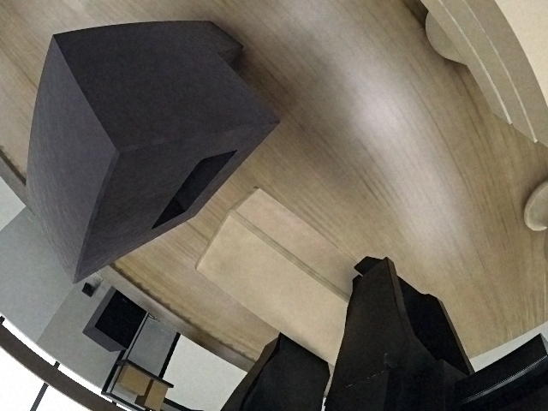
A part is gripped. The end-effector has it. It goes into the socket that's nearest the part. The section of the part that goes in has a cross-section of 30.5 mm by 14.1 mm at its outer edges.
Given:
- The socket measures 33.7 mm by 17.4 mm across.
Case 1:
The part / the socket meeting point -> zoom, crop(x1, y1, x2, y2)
crop(50, 71, 390, 411)
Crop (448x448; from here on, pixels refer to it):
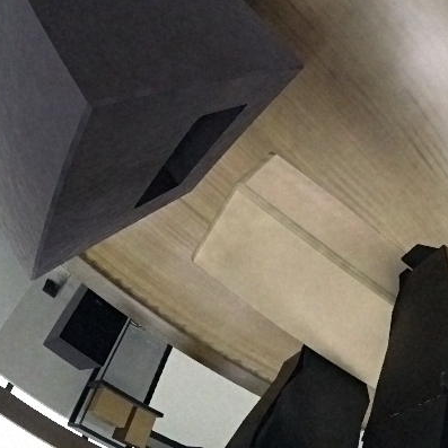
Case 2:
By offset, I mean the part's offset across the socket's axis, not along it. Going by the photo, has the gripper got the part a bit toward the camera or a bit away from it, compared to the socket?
A bit toward the camera, 3 mm.
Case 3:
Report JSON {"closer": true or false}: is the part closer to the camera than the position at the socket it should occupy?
{"closer": true}
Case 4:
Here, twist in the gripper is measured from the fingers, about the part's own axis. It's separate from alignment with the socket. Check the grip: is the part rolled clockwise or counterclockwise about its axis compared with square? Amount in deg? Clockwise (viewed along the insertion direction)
Counterclockwise, 6°
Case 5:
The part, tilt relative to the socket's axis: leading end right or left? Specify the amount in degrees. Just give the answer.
Left, 13°
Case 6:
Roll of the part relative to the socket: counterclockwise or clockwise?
Counterclockwise
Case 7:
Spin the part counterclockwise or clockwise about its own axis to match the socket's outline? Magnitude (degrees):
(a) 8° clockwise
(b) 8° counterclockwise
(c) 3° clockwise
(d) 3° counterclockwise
a
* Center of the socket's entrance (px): (186, 158)
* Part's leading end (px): (223, 207)
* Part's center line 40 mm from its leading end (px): (369, 316)
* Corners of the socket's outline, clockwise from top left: (199, 116), (249, 102), (179, 185), (132, 209)
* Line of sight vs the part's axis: 83°
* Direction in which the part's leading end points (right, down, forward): [-0.79, -0.61, 0.02]
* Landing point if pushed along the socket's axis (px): (183, 156)
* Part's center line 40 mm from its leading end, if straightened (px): (341, 343)
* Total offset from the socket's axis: 3 mm
